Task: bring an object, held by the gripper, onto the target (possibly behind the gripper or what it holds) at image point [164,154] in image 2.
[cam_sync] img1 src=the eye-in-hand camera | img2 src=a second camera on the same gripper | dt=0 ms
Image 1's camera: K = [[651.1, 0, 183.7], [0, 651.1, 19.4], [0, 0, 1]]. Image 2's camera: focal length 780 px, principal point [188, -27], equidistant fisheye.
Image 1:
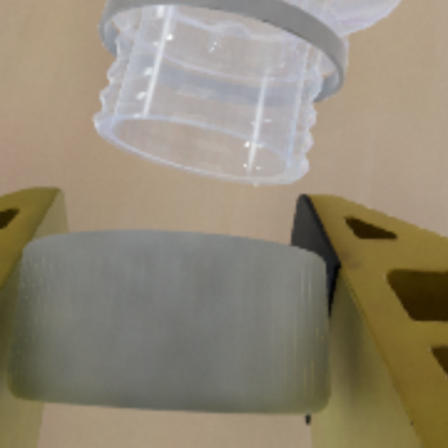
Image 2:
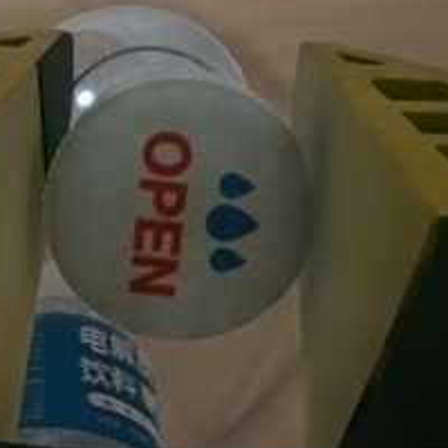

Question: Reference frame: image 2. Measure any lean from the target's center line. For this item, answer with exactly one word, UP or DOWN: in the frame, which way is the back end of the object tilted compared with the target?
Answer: DOWN
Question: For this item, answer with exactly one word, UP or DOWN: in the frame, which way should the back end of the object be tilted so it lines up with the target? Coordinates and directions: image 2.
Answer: UP
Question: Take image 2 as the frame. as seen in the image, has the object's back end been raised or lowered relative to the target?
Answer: it's been lowered.
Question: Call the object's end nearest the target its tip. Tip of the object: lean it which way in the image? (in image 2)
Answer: Left
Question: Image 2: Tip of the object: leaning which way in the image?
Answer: Right
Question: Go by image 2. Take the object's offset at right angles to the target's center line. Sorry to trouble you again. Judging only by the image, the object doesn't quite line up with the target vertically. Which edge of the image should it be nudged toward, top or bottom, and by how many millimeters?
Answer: Top, 3.5 mm
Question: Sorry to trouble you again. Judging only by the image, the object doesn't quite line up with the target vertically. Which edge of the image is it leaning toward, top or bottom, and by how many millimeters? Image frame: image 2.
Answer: Bottom, 3.5 mm
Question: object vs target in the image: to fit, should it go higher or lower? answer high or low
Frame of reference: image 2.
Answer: high
